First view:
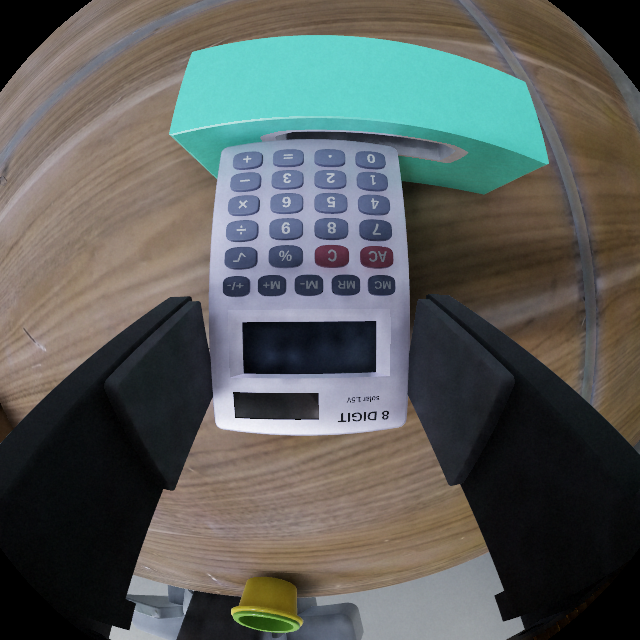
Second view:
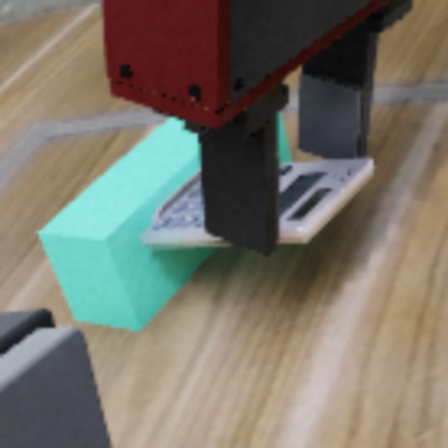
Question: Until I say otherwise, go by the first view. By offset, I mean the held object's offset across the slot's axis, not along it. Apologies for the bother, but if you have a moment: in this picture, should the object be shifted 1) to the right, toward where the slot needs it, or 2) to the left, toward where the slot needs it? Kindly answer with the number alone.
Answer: 1
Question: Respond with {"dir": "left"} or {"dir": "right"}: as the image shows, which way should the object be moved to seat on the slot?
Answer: {"dir": "right"}
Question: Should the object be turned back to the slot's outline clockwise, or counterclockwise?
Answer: counterclockwise
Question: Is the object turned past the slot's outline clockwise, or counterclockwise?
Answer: clockwise
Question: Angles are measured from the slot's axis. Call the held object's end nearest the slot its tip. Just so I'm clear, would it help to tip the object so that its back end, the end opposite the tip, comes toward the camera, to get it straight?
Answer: No
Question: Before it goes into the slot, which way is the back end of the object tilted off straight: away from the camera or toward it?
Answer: The back end is tilted 8° toward the camera.
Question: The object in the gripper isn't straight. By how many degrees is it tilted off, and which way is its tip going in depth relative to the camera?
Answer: 8°, tip away from the camera
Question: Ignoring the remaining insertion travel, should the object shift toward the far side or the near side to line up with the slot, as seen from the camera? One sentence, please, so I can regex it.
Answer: It should shift toward the far side.
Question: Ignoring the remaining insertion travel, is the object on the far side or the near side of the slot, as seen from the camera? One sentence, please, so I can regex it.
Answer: It is on the near side.
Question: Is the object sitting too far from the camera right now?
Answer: No
